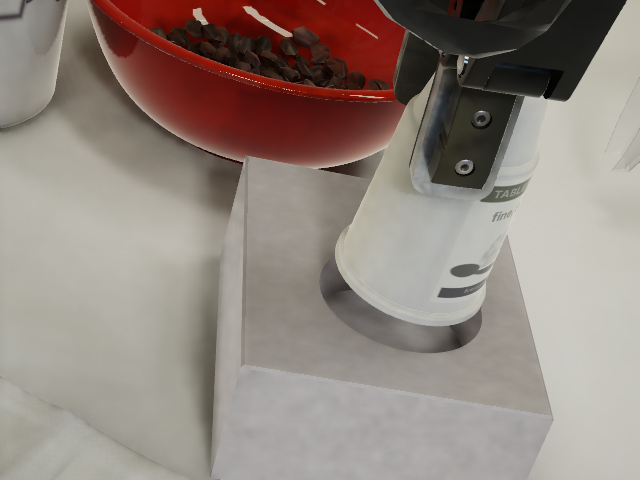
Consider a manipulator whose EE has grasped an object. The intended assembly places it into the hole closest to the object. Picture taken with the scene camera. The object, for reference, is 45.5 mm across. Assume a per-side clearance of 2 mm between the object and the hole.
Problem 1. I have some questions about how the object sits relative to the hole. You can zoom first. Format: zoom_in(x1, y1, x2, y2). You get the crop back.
zoom_in(310, 120, 630, 440)
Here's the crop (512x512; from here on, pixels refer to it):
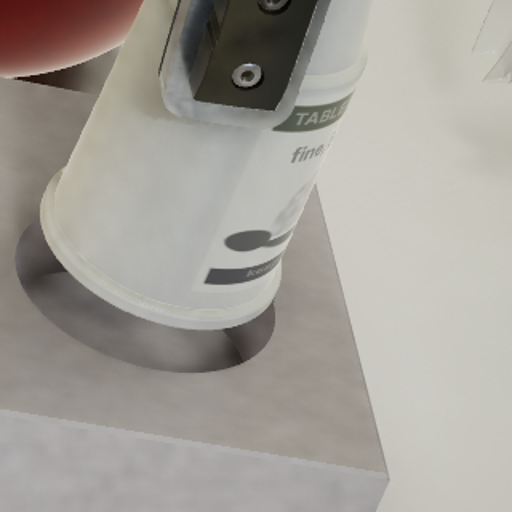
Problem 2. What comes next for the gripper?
Swing the object's upper end 4° to the left, pivoting on its bottom. Then push it straight in.
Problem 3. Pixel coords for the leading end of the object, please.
(158, 244)
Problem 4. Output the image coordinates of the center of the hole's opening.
(145, 284)
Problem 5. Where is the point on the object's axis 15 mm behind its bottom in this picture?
(186, 181)
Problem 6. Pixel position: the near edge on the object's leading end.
(133, 316)
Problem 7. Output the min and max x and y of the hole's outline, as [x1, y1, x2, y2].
[15, 203, 274, 372]
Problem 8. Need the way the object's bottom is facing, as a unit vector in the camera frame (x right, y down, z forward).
[-0.29, 0.76, 0.58]
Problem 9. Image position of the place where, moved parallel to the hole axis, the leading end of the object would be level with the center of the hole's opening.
(144, 285)
